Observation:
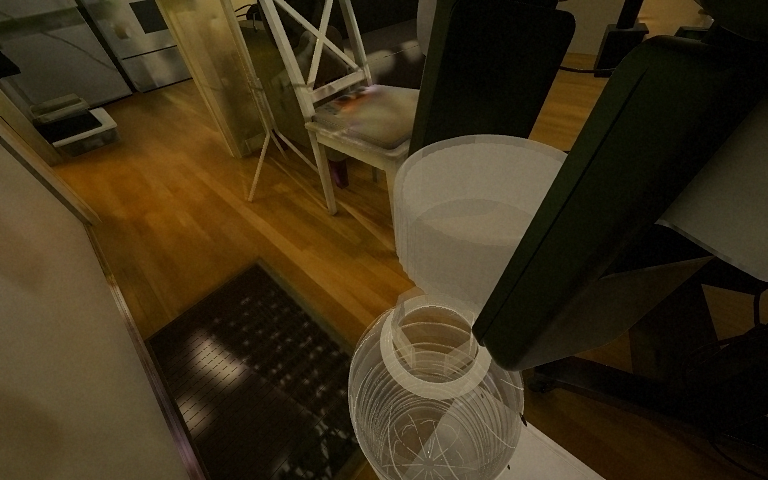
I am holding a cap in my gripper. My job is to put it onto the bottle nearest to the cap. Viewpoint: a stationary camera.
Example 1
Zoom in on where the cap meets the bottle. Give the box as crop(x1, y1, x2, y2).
crop(300, 120, 660, 480)
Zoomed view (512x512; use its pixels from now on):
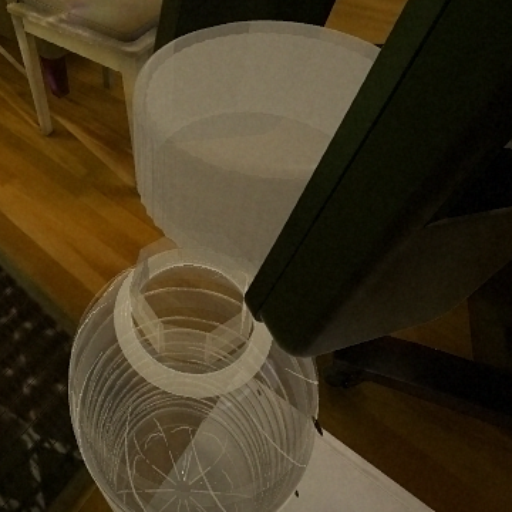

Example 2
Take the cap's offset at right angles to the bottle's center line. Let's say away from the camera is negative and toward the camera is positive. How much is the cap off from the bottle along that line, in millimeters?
+4 mm

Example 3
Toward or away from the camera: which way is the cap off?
Toward the camera

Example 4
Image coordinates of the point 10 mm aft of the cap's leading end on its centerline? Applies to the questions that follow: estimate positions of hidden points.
(267, 107)

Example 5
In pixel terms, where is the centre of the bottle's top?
(193, 278)

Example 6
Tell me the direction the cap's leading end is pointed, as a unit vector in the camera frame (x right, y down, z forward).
[0.08, 0.72, 0.69]

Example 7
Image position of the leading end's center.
(254, 174)

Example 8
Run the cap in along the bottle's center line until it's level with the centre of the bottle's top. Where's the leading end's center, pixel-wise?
(231, 307)
